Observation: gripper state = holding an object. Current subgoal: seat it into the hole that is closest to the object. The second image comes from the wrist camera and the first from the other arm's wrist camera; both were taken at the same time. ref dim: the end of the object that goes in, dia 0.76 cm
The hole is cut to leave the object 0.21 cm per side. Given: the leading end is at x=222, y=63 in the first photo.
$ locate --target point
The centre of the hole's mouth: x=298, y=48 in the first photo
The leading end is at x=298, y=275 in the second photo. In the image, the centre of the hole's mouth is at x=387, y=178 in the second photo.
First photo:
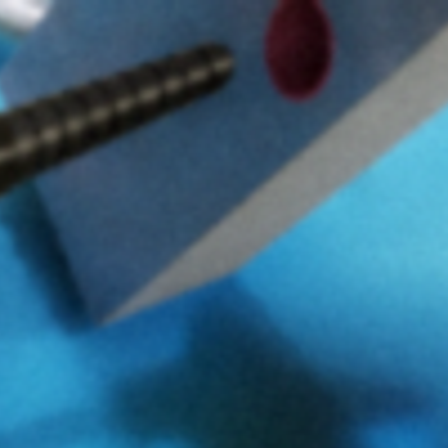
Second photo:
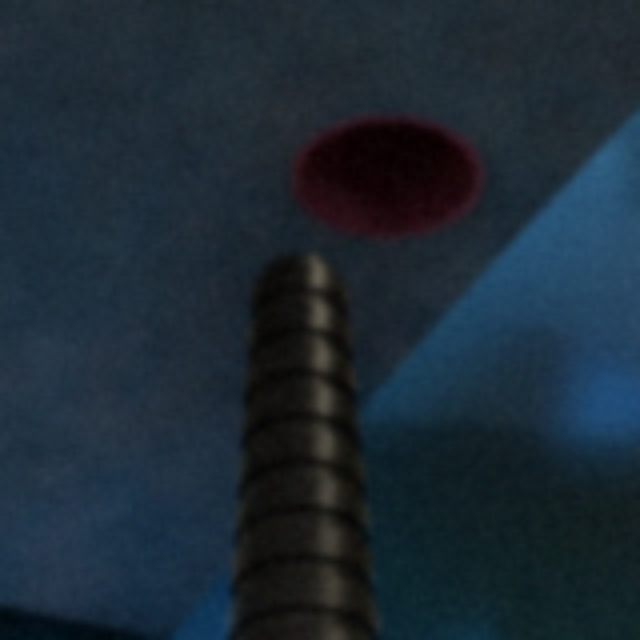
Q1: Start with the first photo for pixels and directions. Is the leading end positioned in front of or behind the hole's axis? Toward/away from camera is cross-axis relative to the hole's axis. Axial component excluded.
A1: Behind
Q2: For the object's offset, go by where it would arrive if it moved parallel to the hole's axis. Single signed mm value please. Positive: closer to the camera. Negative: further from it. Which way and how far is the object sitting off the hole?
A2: -6.9
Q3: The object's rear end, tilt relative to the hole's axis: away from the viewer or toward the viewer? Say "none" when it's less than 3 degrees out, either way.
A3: none
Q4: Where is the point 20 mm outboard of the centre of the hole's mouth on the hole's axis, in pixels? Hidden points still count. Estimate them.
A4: x=171, y=96
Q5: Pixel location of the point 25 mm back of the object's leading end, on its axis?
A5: x=66, y=125
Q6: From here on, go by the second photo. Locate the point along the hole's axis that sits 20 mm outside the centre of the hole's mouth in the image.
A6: x=393, y=384
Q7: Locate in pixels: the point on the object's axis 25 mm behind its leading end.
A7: x=302, y=554
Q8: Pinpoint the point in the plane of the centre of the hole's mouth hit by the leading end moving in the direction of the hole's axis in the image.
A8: x=298, y=213
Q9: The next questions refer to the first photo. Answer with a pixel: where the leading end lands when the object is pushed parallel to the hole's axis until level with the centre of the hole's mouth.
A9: x=261, y=48
